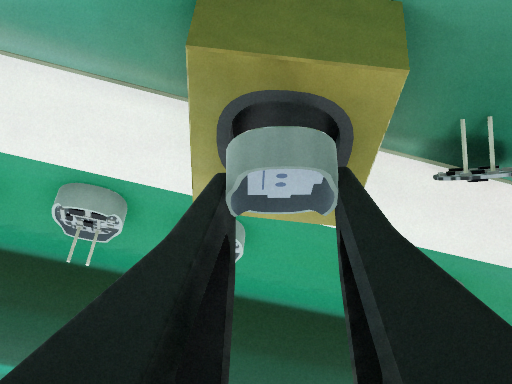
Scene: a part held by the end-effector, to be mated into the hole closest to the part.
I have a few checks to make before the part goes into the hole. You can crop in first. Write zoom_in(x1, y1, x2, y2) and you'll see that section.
zoom_in(140, 0, 440, 300)
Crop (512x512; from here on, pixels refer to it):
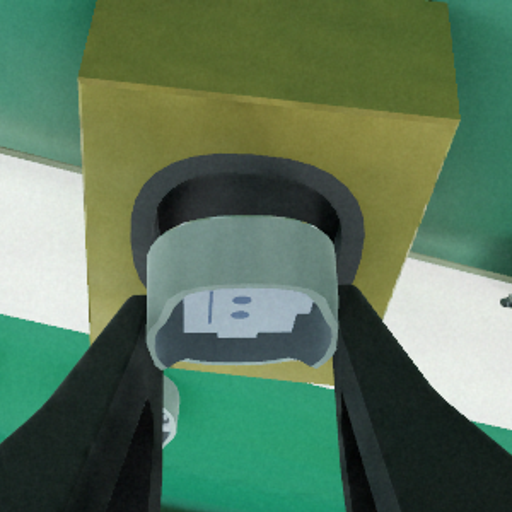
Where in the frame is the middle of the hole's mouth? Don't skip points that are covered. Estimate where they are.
(245, 249)
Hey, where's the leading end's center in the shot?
(239, 264)
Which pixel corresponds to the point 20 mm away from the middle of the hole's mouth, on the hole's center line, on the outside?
(236, 357)
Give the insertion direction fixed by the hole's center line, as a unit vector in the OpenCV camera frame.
[0.09, -0.81, 0.59]
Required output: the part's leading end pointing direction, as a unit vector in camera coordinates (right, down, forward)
[-0.01, -0.93, 0.37]
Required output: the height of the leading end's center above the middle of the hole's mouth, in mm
12.4 mm
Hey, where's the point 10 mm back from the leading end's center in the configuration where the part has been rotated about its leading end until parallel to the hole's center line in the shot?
(234, 323)
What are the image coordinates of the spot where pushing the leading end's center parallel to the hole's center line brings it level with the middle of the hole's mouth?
(245, 198)
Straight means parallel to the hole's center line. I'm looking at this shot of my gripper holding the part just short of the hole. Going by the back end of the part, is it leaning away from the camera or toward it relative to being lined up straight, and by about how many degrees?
Away from the camera, 14°
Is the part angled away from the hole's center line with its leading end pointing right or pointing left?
left
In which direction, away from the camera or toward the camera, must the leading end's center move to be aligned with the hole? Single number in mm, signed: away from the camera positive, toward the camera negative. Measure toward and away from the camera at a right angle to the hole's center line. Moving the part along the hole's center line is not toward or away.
11.3
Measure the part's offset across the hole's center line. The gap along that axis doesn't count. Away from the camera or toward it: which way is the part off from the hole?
toward
